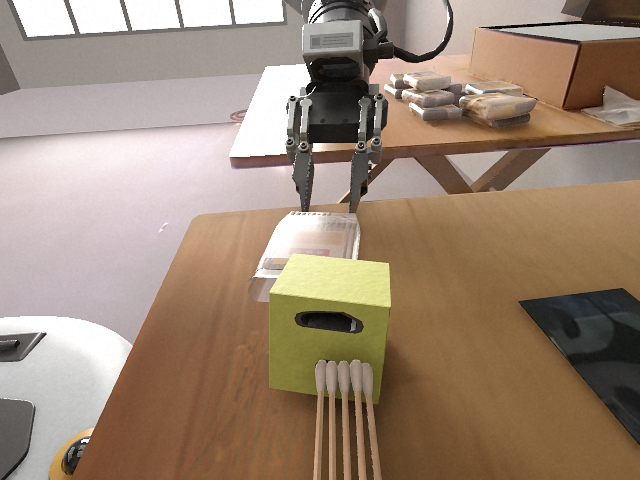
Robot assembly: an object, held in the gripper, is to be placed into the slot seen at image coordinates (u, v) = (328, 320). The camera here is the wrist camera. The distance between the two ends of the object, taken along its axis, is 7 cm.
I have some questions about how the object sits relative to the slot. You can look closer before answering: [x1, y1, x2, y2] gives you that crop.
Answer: [200, 240, 440, 480]
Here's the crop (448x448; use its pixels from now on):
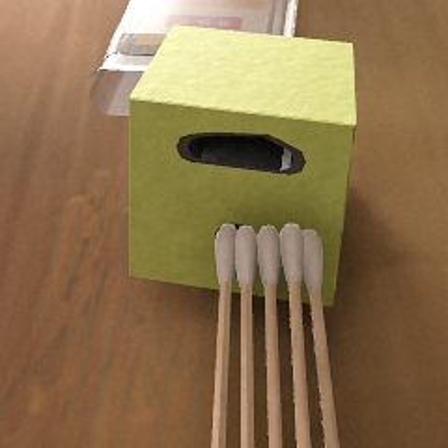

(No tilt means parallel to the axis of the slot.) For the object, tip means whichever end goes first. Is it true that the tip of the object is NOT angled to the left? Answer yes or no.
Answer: no

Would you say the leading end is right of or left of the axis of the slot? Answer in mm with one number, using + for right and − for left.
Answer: 8.1

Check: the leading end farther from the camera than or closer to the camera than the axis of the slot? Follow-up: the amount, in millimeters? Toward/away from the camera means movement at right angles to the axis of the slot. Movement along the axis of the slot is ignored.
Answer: 12.1 mm farther

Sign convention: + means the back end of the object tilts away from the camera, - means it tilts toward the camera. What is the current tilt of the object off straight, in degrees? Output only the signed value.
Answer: +10

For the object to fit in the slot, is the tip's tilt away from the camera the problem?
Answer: No

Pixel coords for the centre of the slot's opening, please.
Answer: [240, 149]

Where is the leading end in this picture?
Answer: [267, 225]

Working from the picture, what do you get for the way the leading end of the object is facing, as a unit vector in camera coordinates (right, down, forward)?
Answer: [0.03, -0.50, 0.86]

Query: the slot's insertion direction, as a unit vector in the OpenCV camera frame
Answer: [0.16, -0.33, 0.93]

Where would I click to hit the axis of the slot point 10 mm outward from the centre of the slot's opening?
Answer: [233, 178]

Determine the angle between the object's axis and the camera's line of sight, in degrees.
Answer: 48

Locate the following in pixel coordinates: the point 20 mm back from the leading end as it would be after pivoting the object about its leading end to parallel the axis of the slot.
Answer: [256, 300]

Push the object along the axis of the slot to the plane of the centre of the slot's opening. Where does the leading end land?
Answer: [270, 209]
